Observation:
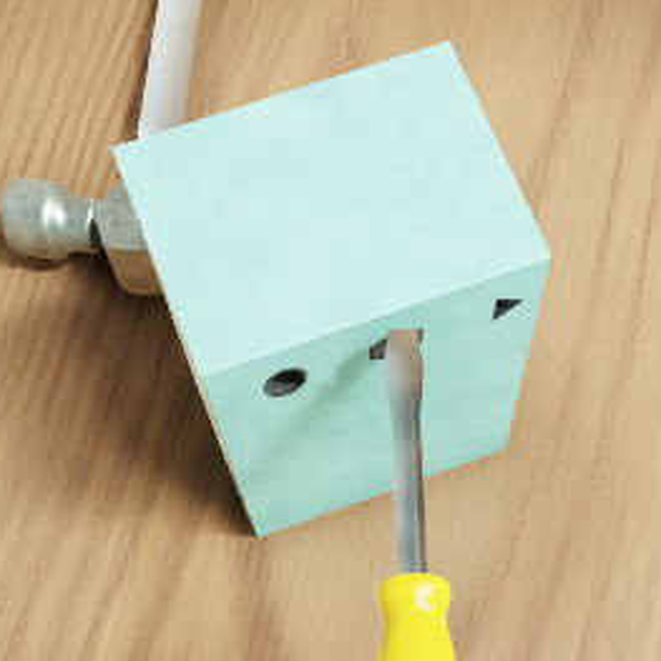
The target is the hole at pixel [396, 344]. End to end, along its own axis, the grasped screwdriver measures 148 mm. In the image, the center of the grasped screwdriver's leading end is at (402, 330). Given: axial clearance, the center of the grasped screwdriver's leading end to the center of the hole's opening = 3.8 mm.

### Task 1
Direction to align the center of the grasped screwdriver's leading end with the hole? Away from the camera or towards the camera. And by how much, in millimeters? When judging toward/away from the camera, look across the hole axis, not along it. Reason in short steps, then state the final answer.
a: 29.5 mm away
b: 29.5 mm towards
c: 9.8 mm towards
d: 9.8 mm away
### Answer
Leading end at (402, 330), hole at (396, 344)
Gap along the axis ≈ 3.8 mm
Pushed straight in, it lands at (394, 312)
Its miss has a component of 29.8 px towards the camera
Scale that way ≈ 3.04 px/mm
Offset = 29.8 / 3.04 = 9.8 mm
Final answer: d

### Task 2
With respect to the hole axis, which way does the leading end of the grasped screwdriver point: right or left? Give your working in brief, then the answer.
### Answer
Leading end at (402, 330)
50 mm back along its center line: (413, 608)
If it were straight, that would be at (514, 587)
The difference has a component of 100.5 px left
At about 6.14 px/mm, that's 100.5 / 6.14 = 16.4 mm
Its back end leans asin(16.4 / 50) = 19° that way, so its leading end points right
Final answer: Right

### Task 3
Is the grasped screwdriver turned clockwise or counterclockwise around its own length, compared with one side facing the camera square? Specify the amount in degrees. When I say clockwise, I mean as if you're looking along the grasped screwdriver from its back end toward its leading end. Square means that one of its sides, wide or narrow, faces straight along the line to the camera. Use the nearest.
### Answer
Can't tell exactly from this view: somewhere between 22° clockwise and 8° counterclockwise. I'd look again from closer, or from another side.

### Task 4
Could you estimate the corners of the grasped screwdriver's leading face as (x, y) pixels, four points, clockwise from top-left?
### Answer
(386, 328), (418, 328), (417, 332), (386, 332)

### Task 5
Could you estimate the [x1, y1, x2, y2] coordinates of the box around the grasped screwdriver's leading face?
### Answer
[386, 328, 418, 332]
